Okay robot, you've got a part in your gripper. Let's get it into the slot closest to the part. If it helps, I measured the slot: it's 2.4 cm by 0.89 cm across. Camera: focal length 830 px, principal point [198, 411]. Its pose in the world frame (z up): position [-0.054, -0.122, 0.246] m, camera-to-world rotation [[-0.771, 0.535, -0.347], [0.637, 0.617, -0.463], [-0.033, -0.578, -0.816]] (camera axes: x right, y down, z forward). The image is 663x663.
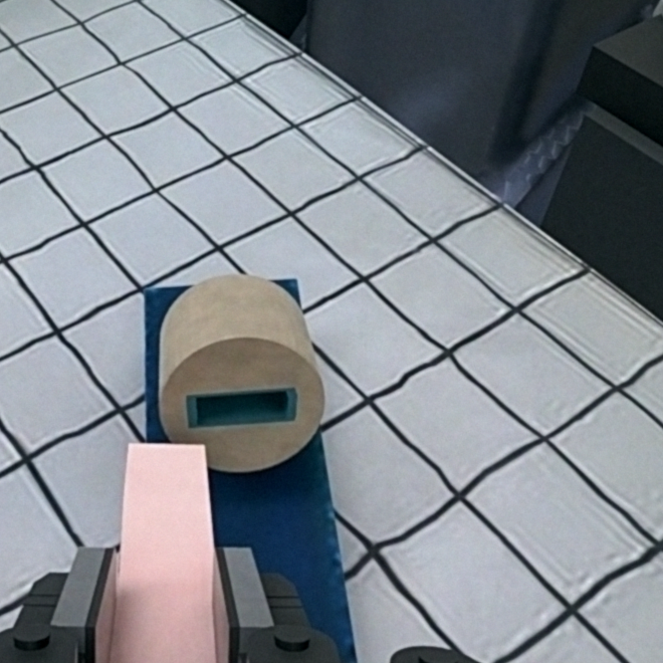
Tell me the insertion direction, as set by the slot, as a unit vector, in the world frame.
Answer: [-0.57, -0.75, -0.34]
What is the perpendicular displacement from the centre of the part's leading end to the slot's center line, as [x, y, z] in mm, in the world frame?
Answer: [-16.3, 11.0, 3.0]
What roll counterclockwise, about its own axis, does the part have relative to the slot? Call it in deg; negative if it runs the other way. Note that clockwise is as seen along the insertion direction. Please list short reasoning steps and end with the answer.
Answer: Across its leading end, its midline runs from [129, 449] to [204, 450]
Matched to the slot, that would run from [129, 452] to [204, 447]
So it's rolled about 6° clockwise
Answer: -6
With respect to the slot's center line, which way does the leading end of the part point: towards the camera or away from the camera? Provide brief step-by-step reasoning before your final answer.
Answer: Leading end at [166, 449]
50 mm back along its center line: [164, 594]
If it were straight, that would be at [166, 602]
The difference has a component of 8.0 px towards the camera
At about 3.48 px/mm, that's 8.0 / 3.48 = 2.3 mm
Its back end leans asin(2.3 / 50) = 3° that way, so its leading end points away from the camera
Answer: away
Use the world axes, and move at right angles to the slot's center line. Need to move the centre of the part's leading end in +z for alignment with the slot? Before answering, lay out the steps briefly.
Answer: Move right ≈ 19.7 mm, along [-0.80, 0.60, 0.01]
Move away from the camera ≈ -3.1 mm, along [0.20, 0.27, -0.94]
z: 19.7 × 0.01 + -3.1 × -0.94 = 3.1 mm
Answer: yes
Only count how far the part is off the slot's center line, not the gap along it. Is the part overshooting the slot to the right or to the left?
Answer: left
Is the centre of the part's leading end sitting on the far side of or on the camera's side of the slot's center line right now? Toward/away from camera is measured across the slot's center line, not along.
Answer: far side
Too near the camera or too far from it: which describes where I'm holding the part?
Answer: Too far from it.
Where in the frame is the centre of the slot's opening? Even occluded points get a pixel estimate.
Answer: [242, 408]
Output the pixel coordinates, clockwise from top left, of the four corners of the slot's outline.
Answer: [194, 397], [288, 390], [288, 418], [197, 425]
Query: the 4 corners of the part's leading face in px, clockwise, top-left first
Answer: [128, 443], [204, 444], [204, 456], [129, 455]
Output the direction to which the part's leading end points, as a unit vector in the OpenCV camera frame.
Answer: [-0.02, -0.53, 0.85]
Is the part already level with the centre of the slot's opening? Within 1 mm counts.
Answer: no
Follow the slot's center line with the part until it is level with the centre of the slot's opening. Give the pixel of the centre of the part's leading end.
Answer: [167, 422]
